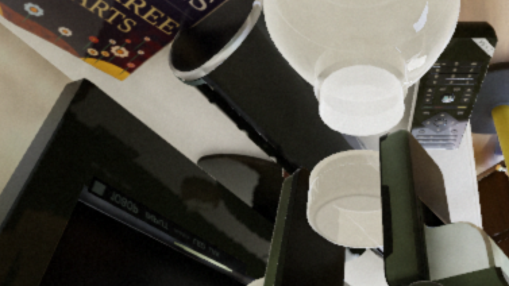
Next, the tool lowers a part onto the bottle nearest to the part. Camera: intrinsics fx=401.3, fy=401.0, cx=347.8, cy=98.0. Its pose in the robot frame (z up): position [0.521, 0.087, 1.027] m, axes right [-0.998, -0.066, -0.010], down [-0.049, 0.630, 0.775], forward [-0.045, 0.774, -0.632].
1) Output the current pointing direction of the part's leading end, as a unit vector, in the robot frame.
[-0.04, 0.16, -0.99]

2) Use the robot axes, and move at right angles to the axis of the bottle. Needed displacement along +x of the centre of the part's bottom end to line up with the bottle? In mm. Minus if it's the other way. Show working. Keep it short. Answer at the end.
Move right ≈ 0.1 mm, along [-1.00, -0.10, 0.00]
Move farther from the camera ≈ -14.2 mm, along [-0.10, 1.00, 0.00]
x: 0.1 × -1.0 + -14.2 × -0.1 = 1.3 mm
Final answer: 1.3

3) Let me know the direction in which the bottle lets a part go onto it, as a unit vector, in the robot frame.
[0.00, 0.00, -1.00]

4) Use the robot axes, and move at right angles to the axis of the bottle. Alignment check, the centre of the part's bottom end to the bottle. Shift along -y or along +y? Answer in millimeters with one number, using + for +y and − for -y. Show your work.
Move right ≈ 0.1 mm, along [-1.00, -0.10, 0.00]
Move farther from the camera ≈ -14.2 mm, along [-0.10, 1.00, 0.00]
y: 0.1 × -0.1 + -14.2 × 1.0 = -14.2 mm
Final answer: -14.2

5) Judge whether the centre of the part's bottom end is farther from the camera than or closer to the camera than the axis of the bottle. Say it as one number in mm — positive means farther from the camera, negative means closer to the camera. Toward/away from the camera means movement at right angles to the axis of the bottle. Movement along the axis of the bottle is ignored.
14.2

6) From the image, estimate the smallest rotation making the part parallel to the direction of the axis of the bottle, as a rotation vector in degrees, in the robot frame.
[-9, -2, 0]

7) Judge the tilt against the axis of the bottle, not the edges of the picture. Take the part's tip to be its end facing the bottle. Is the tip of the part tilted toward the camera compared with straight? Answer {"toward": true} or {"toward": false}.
{"toward": false}

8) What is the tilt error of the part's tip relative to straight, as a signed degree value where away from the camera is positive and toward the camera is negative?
+9°

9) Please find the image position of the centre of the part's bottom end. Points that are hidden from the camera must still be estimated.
(362, 184)

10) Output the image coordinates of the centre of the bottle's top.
(361, 112)

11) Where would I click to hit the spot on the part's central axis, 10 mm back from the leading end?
(361, 217)

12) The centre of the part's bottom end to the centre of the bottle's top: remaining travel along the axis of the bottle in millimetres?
13.1 mm

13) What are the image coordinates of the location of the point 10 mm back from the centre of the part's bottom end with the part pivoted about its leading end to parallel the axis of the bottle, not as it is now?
(362, 220)

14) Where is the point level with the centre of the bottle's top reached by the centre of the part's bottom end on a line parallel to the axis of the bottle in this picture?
(361, 142)

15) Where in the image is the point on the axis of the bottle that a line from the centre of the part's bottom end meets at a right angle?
(362, 156)
